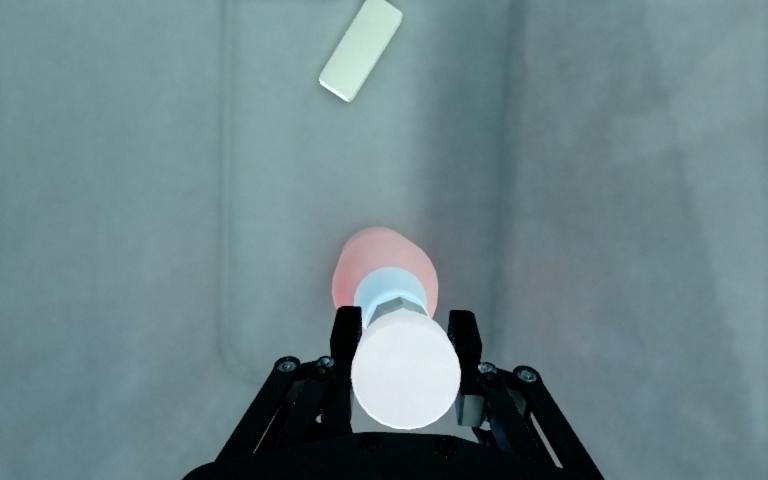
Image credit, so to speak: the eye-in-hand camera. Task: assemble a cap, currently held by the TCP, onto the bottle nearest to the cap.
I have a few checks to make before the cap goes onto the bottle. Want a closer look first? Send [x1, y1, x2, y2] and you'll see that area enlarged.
[310, 250, 500, 440]
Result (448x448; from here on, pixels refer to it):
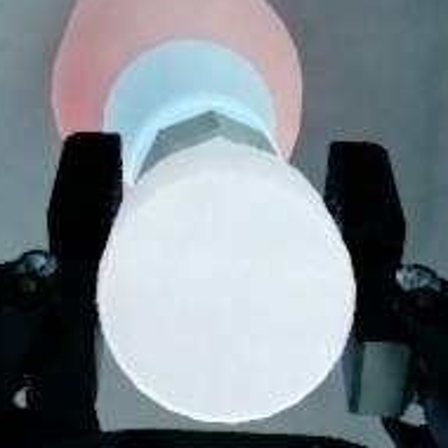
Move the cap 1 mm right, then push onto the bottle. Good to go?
Not yet. Tilt the cap's back end 4° right and 6° away from the camera, pivoting on its leading end. Then make that move, and push it straight on.
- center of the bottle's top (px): [216, 206]
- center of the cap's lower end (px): [223, 257]
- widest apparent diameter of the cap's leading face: 231 px
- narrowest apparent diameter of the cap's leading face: 227 px
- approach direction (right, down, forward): [-0.06, -0.07, 1.00]
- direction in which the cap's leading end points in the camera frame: [0.03, 0.01, 1.00]
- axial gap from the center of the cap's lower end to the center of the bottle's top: 24 mm
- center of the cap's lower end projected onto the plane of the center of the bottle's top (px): [206, 203]
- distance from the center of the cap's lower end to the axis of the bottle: 2 mm
